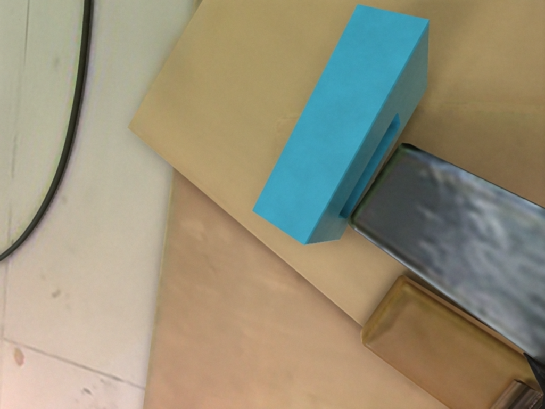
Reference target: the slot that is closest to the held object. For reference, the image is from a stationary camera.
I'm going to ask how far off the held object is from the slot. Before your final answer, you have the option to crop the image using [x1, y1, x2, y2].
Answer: [255, 70, 545, 360]
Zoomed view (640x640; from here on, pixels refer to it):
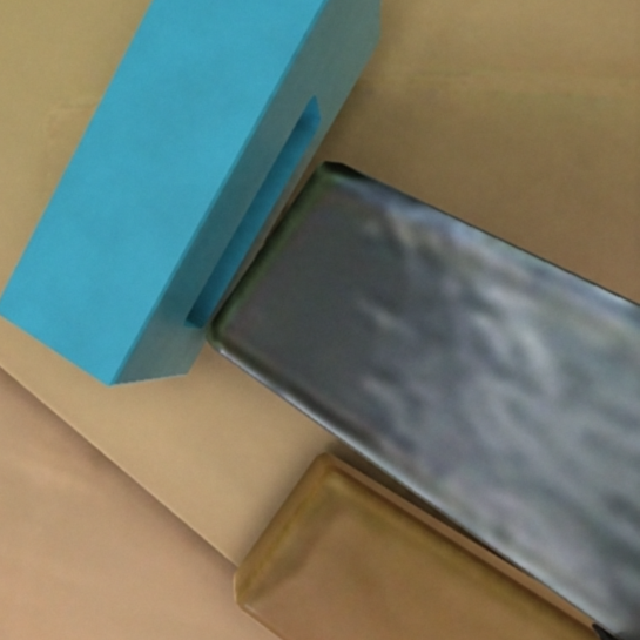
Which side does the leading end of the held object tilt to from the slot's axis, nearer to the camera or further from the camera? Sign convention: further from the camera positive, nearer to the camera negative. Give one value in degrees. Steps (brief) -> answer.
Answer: If it were straight, the held object would be seen about 80° from end-on
It's seen about 73° from end-on
Its rear end leans 80 - 73 = 7° nearer to the camera, so its leading end points further from the camera
So: 7
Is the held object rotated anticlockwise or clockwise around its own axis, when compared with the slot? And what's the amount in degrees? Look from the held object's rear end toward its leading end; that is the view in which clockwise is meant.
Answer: Anticlockwise, 1 degree
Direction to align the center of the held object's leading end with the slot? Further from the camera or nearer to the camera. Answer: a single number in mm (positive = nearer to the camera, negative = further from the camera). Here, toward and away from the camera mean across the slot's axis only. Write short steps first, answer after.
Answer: Leading end at (266, 255), slot at (253, 221)
Gap along the axis ≈ 3.8 mm
Pushed straight in, it lands at (254, 248)
Its miss has a component of 14.0 px further from the camera
Scale that way ≈ 0.79 px/mm
Offset = 14.0 / 0.79 = 17.7 mm
So: 17.7
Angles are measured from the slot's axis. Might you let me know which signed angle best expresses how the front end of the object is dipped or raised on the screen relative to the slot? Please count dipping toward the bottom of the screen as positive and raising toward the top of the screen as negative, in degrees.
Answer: -4°
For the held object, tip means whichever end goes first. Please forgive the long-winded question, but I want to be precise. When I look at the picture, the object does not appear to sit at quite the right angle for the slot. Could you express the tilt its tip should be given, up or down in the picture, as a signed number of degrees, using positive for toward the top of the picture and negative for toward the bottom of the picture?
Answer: -4°
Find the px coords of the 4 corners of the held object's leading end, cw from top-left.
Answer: (321, 156), (332, 175), (218, 340), (199, 336)
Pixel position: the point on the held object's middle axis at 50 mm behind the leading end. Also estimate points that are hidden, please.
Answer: (443, 359)
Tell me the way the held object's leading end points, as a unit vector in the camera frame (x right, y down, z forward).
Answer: [-0.67, -0.54, 0.51]
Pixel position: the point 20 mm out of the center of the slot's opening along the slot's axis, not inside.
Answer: (328, 256)
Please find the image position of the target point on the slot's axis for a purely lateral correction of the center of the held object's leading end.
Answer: (267, 227)
